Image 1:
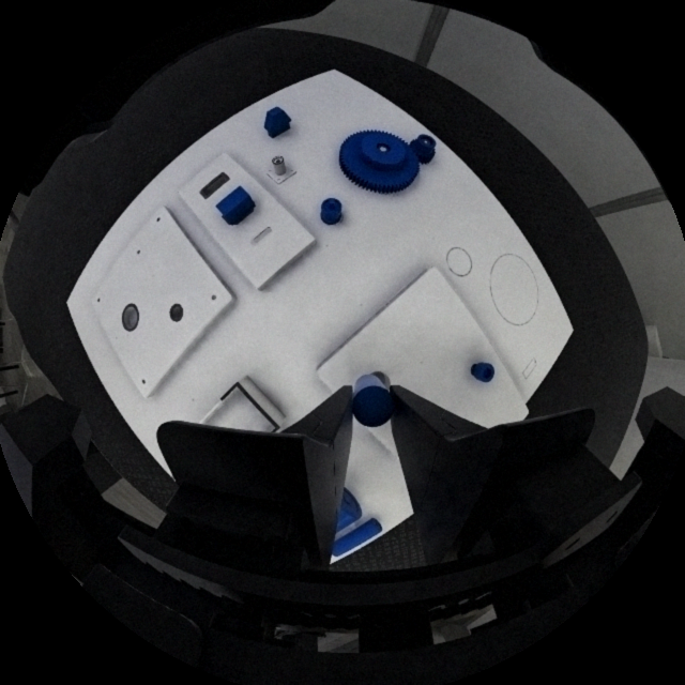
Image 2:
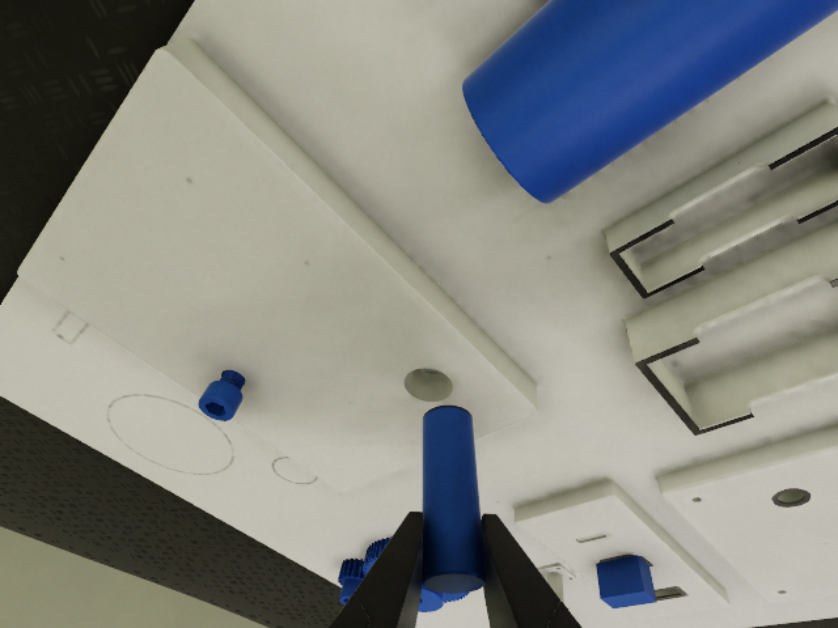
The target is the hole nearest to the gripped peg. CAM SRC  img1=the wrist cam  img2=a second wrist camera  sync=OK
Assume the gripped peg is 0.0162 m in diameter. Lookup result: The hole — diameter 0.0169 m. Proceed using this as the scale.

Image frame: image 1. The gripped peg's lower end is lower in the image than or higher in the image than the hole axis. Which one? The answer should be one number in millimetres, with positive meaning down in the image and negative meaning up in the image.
-0.9
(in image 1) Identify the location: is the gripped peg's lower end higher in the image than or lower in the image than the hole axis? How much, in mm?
higher, 0.9 mm
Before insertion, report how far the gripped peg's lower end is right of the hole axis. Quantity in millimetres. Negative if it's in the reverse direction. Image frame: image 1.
-7.9
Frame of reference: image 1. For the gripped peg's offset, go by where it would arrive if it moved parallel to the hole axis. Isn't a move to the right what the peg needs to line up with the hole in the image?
Yes
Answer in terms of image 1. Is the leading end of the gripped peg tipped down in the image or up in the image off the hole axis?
down
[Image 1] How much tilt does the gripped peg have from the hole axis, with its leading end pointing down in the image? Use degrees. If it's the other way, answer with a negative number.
5
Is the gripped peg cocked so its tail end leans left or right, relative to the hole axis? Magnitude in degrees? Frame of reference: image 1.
left, 8°
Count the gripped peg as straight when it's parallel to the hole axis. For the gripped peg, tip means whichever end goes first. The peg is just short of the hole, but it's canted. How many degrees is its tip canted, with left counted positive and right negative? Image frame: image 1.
-8°
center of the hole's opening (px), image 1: (377, 384)
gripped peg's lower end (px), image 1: (368, 388)
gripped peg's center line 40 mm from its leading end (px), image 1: (372, 402)
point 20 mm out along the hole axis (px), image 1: (385, 392)
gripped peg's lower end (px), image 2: (447, 418)
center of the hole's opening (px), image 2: (428, 385)
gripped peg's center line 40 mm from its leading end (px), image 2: (452, 546)
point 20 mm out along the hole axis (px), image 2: (419, 433)
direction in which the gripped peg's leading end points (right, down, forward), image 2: [0.01, -0.70, 0.71]
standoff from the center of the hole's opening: 12.4 mm
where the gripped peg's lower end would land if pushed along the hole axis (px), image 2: (451, 390)
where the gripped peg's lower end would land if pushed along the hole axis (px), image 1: (365, 383)
